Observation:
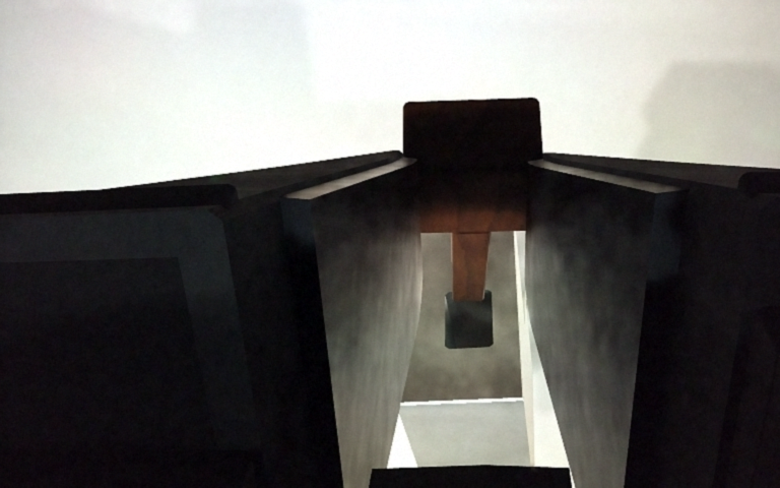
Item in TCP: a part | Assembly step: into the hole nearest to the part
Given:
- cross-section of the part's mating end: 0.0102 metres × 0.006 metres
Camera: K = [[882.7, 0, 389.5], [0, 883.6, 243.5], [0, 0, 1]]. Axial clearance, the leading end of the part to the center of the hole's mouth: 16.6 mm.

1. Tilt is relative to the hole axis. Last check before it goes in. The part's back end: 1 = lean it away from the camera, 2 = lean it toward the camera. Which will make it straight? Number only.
1
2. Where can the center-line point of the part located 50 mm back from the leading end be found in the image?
(470, 169)
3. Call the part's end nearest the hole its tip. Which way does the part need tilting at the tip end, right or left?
Right
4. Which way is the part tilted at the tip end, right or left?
Left
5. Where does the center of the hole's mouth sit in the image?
(468, 318)
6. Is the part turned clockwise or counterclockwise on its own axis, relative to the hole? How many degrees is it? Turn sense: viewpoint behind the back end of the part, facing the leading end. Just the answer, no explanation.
0°
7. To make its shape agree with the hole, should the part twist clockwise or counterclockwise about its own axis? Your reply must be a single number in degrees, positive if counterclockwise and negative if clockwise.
0
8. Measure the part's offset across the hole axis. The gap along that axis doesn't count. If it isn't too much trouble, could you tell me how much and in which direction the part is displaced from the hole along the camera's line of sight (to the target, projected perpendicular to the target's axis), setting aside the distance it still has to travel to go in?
4 mm toward the camera
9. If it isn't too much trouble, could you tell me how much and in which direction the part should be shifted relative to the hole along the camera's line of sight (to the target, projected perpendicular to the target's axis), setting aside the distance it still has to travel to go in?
4 mm away from the camera
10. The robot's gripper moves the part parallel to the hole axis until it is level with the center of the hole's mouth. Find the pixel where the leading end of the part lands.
(475, 334)
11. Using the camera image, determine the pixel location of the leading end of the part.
(467, 288)
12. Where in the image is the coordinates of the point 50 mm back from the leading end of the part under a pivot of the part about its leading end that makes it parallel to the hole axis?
(433, 96)
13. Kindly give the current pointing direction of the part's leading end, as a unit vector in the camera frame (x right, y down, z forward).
[0.07, 0.38, 0.92]
